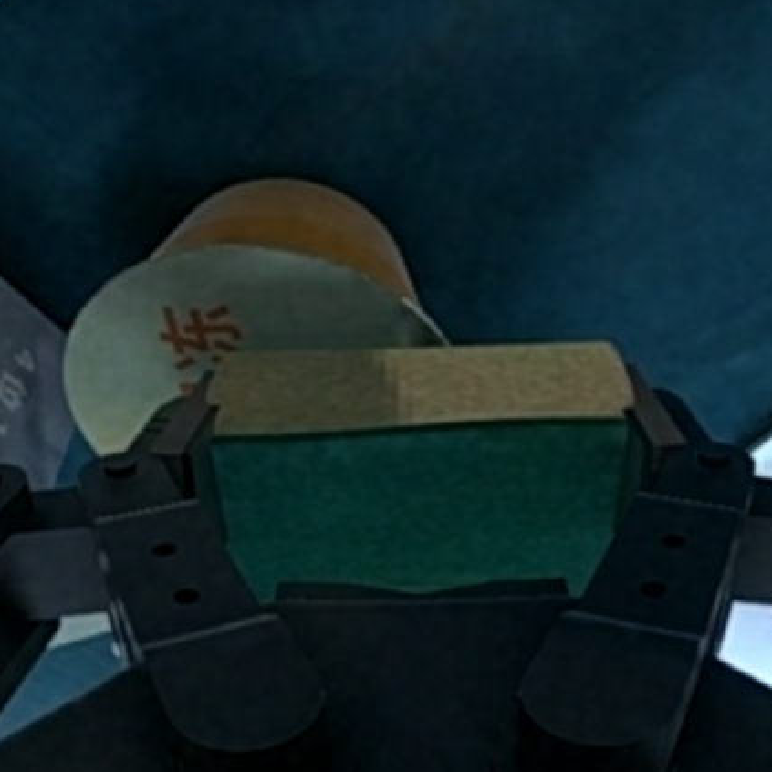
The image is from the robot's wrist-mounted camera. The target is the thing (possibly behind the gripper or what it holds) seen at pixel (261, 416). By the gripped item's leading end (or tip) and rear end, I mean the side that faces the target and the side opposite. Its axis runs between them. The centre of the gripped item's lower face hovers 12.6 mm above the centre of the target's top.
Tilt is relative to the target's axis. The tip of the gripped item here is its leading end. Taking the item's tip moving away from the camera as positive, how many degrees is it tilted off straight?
12°
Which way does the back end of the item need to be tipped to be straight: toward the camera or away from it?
The back end needs to be tipped away from the camera.
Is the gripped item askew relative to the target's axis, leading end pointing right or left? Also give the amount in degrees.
0 deg
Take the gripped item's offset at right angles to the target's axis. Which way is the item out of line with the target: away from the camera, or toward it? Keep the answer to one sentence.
It is out of line away from the camera.
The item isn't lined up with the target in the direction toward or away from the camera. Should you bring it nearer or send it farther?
Nearer
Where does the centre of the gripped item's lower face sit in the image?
(431, 564)
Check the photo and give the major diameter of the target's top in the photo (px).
411 px
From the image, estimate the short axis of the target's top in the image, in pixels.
280 px
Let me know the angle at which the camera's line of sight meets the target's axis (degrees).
48 deg
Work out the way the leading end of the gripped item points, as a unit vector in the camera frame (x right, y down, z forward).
[-0.03, -0.42, 0.91]
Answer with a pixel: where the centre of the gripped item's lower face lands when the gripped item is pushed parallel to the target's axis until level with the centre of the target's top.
(430, 517)
